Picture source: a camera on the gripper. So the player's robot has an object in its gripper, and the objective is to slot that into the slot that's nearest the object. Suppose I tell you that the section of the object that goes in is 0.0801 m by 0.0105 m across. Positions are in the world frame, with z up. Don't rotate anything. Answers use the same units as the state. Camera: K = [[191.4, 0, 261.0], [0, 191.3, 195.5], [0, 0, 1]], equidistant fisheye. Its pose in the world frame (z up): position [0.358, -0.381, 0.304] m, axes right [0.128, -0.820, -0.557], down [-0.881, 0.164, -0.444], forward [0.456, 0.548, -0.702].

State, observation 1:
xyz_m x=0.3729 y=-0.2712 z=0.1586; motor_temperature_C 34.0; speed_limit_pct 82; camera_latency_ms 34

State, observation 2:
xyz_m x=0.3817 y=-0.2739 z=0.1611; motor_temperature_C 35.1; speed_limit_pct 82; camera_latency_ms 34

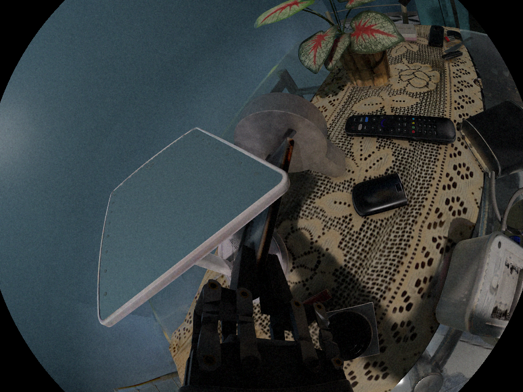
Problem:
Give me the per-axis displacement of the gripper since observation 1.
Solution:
x=0.0088 y=-0.0027 z=0.0025
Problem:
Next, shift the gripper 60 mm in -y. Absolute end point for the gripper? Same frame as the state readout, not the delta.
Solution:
x=0.3817 y=-0.3339 z=0.1611
